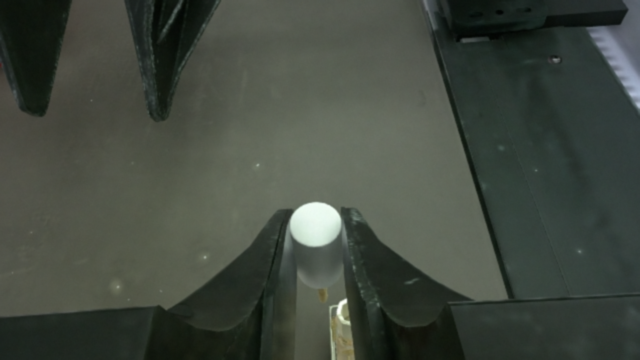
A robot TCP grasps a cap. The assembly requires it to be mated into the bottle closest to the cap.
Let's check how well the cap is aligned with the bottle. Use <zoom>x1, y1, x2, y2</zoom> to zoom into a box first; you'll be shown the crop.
<zoom>250, 240, 370, 360</zoom>
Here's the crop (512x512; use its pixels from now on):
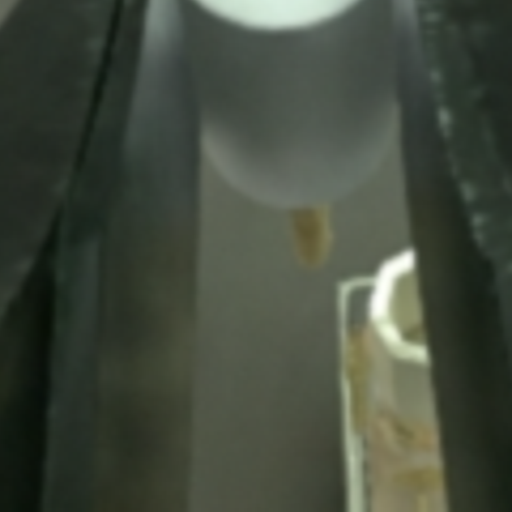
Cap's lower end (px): (313, 255)
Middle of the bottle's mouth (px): (431, 305)
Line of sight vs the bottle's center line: 20 degrees
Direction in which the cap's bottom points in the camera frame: [0.05, 0.60, 0.80]
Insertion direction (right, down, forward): [0.06, 0.59, 0.81]
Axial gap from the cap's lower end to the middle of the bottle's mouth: 3 mm
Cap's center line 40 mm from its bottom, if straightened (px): (283, 44)
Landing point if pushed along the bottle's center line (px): (315, 267)

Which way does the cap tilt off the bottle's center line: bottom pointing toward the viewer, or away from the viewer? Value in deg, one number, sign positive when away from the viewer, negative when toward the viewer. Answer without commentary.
-1

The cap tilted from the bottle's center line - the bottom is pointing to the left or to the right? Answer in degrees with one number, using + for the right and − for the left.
-1

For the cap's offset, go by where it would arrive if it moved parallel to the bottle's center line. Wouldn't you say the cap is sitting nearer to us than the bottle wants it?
No

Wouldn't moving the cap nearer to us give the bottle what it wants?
Yes
